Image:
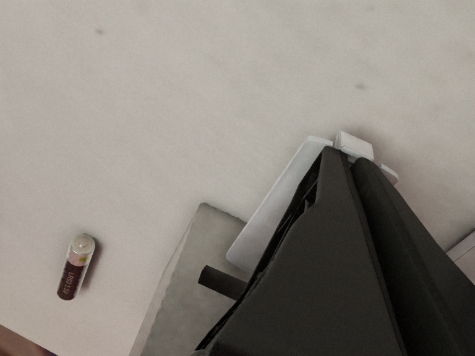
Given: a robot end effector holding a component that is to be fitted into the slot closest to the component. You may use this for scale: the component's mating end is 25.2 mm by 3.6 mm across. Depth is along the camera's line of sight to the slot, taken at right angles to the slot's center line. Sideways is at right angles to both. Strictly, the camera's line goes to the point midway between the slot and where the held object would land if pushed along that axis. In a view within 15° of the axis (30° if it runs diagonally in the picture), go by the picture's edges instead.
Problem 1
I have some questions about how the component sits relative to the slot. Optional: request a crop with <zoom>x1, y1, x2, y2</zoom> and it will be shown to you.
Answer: <zoom>140, 86, 410, 356</zoom>
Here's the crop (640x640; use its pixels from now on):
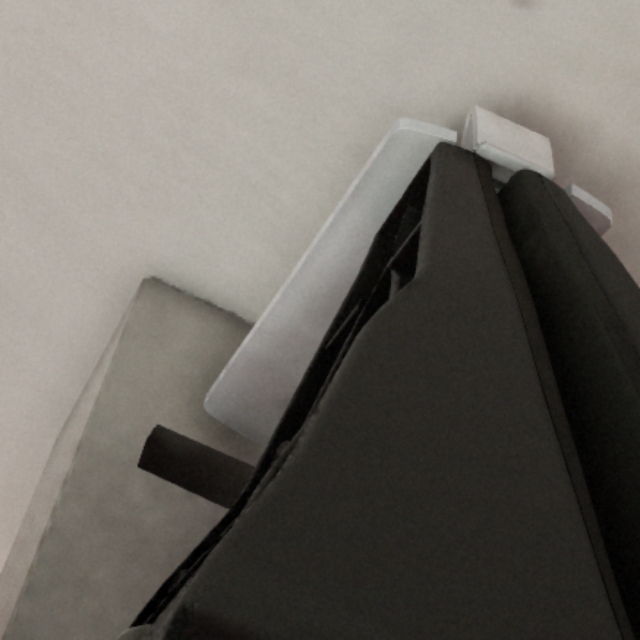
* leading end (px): [277, 444]
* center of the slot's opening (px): [242, 487]
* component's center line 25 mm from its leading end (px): [354, 351]
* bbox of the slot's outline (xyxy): [136, 421, 342, 554]
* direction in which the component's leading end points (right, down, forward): [-0.36, 0.61, 0.71]
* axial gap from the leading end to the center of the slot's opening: 2.1 mm
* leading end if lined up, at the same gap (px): [248, 480]
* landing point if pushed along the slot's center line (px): [271, 451]
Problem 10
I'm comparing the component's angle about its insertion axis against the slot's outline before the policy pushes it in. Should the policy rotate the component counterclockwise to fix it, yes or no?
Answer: No.
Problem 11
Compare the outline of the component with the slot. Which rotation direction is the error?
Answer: Counterclockwise
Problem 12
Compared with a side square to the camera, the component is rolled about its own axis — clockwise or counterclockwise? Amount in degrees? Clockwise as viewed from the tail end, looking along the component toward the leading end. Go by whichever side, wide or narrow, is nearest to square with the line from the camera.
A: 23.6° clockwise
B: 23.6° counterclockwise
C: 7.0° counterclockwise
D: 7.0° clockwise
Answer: B
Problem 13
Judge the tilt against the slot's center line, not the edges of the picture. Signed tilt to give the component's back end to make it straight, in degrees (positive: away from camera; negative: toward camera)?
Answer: +2.9°
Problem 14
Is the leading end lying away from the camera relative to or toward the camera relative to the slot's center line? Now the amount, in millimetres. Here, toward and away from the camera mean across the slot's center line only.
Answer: 8.2 mm away
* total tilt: 2.9°
